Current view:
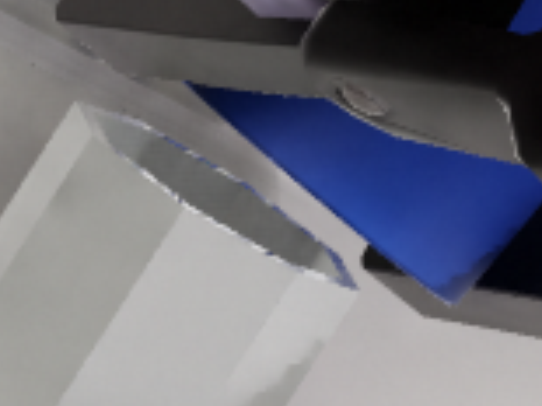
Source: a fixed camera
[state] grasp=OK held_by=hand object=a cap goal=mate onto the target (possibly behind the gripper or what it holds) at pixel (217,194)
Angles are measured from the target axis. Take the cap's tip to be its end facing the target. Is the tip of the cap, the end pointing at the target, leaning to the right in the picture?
No

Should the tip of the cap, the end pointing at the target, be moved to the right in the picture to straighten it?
Yes

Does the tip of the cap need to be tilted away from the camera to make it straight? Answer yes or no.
yes

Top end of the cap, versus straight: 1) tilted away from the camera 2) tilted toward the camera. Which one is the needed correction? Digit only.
2

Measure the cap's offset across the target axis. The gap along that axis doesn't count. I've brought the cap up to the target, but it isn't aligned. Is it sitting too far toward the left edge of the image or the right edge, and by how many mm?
The right edge, 4.3 mm

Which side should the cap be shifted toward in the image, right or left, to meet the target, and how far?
Left, 4.3 mm

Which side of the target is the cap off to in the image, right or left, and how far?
Right, 4.3 mm

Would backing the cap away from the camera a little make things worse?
Yes

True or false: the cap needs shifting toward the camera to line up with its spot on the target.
True
